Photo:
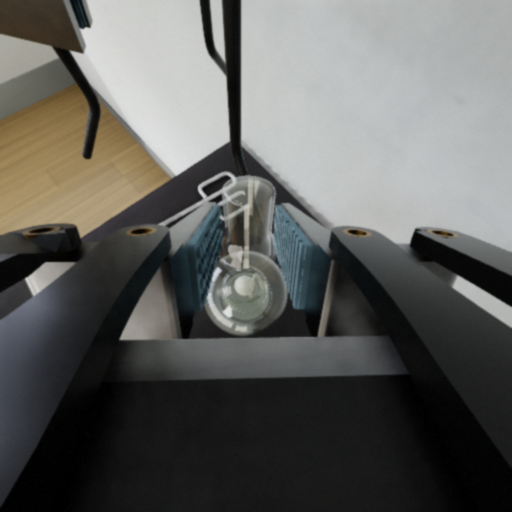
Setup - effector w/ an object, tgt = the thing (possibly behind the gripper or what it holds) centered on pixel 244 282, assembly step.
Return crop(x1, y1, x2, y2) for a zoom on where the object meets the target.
crop(180, 200, 280, 300)
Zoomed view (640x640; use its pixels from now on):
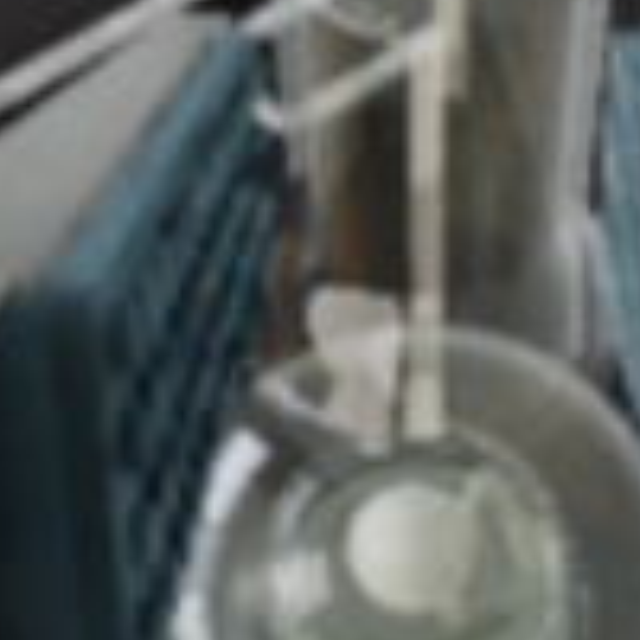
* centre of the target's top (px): [411, 526]
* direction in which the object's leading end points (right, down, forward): [-0.03, 0.67, 0.74]

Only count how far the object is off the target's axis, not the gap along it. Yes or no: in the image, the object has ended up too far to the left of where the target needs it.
No

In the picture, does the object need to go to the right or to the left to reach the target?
It needs to go to the left.
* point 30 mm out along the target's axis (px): [405, 480]

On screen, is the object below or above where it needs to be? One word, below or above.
above

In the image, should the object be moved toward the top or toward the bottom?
Bottom
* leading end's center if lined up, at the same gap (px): [398, 423]
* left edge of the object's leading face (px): [246, 317]

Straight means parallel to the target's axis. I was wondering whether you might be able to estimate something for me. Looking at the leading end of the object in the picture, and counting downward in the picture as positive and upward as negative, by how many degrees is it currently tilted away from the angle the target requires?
+25.9°

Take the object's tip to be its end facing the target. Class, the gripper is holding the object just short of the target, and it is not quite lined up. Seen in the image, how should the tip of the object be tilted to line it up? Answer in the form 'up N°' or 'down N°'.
up 25.9°
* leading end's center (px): [436, 319]
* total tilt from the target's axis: 25.9°
